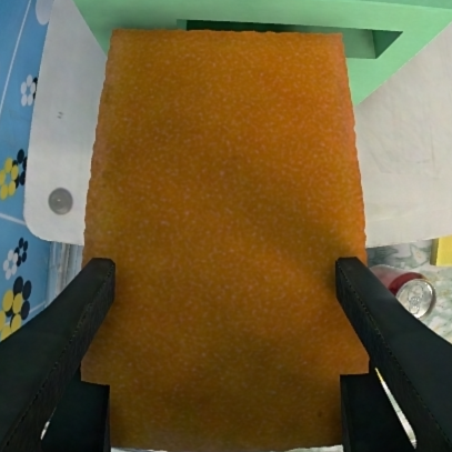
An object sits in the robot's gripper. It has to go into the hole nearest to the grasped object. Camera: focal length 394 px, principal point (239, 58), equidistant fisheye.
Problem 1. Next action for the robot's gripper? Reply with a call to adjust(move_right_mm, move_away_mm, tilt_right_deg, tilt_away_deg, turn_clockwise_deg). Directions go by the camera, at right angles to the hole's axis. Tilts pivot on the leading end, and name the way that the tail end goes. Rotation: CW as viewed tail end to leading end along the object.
adjust(19.3, 1.4, -1, 5, 1)
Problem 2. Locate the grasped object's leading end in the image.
(226, 47)
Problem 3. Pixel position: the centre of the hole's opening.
(288, 41)
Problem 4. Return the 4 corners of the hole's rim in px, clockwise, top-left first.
(175, 19), (404, 31), (377, 59), (181, 51)
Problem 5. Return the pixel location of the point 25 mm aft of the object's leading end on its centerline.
(225, 125)
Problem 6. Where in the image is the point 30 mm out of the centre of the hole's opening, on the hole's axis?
(291, 136)
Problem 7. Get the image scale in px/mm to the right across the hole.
3.2
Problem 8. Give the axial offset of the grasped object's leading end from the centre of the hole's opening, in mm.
3
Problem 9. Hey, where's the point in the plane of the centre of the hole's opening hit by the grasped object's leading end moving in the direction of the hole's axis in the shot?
(226, 39)
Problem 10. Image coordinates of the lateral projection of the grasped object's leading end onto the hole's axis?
(289, 49)
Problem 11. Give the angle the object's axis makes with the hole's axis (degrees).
5
